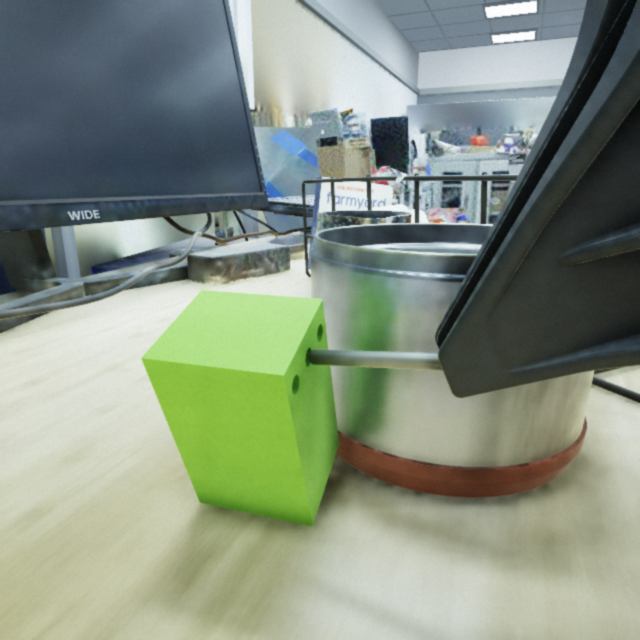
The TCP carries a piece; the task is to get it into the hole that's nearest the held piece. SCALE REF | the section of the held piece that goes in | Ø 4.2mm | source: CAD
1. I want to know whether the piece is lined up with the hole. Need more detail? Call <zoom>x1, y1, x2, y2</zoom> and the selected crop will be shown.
<zoom>260, 300, 410, 450</zoom>
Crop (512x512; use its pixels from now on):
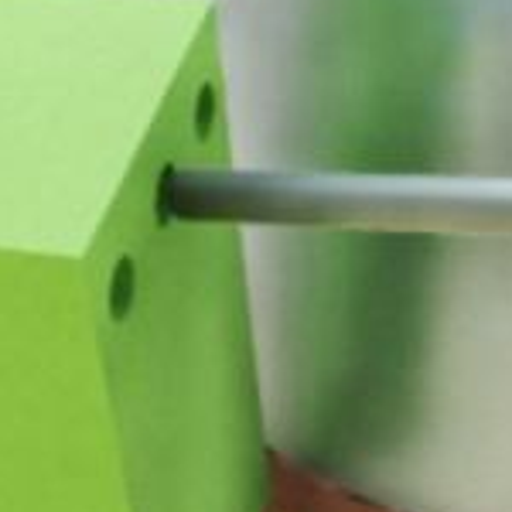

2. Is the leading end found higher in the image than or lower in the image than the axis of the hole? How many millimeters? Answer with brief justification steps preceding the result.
Leading end at (172, 194), hole at (166, 195)
Gap along the axis ≈ 0.7 mm
Pushed straight in, it lands at (164, 193)
Its miss has a component of 1.7 px up in the image
Scale that way ≈ 12.1 px/mm
Offset = 1.7 / 12.1 = 0.1 mm
Answer: higher, 0.1 mm

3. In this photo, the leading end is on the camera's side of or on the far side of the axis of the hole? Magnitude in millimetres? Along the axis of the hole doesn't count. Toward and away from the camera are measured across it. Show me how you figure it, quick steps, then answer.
Leading end at (172, 194), hole at (166, 195)
Gap along the axis ≈ 0.7 mm
Pushed straight in, it lands at (164, 193)
Its miss has a component of 1.5 px towards the camera
Scale that way ≈ 3.63 px/mm
Offset = 1.5 / 3.63 = 0.4 mm
Answer: camera's side, 0.4 mm

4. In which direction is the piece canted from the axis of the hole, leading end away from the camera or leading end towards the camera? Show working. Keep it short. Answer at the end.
If it were straight, the piece would be seen about 73° from end-on
It's seen about 60° from end-on
Its rear end leans 73 - 60 = 13° towards the camera, so its leading end points away from the camera
Answer: away

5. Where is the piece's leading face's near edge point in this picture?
(159, 193)

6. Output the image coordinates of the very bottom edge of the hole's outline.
(162, 229)

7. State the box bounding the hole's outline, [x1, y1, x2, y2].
[155, 161, 176, 229]

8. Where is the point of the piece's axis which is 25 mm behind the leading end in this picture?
(459, 205)

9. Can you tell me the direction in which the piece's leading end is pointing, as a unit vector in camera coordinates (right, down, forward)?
[-0.87, 0.01, 0.49]

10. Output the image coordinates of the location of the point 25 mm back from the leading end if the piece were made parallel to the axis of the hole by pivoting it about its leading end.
(476, 227)
